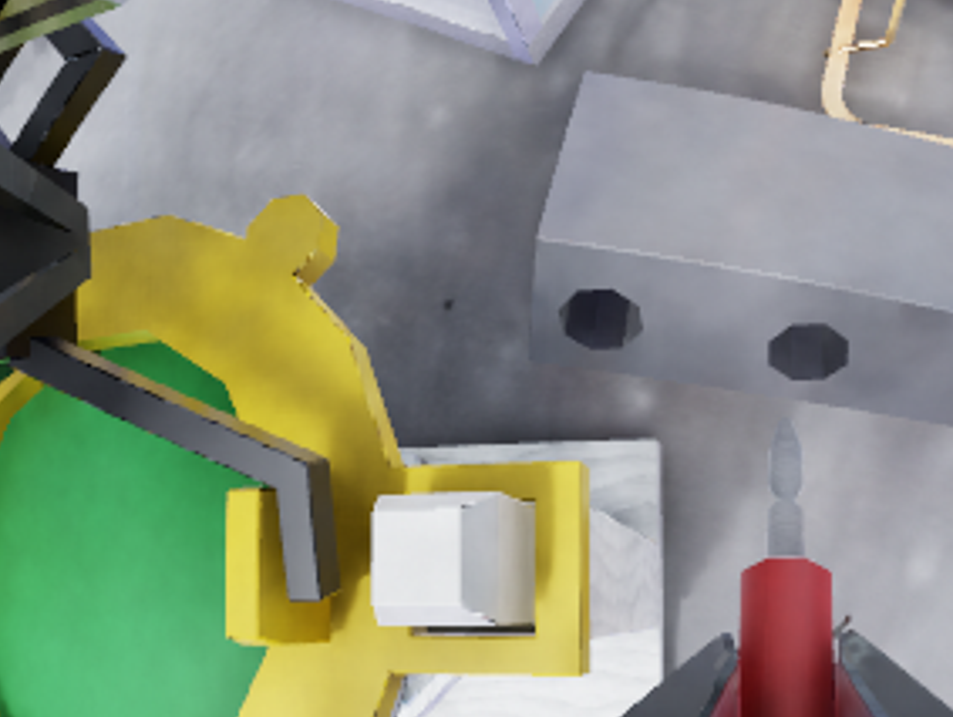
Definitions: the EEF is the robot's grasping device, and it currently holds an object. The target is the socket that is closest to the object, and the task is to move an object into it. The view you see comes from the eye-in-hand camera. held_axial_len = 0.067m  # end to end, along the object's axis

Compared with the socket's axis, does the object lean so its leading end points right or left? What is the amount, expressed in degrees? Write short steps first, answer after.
Leading end at [785, 421]
50 mm back along its center line: [786, 683]
If it were straight, that would be at [791, 682]
The difference has a component of 5.4 px left
At about 6.78 px/mm, that's 5.4 / 6.78 = 0.8 mm
Its tail end leans asin(0.8 / 50) = 1° that way, so its leading end points right
=> 1° right

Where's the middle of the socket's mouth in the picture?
[808, 353]

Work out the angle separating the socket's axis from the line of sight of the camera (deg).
45

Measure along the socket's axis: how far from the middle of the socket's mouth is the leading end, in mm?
18.4 mm

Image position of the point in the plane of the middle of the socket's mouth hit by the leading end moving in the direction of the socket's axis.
[783, 347]

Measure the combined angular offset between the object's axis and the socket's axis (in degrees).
1
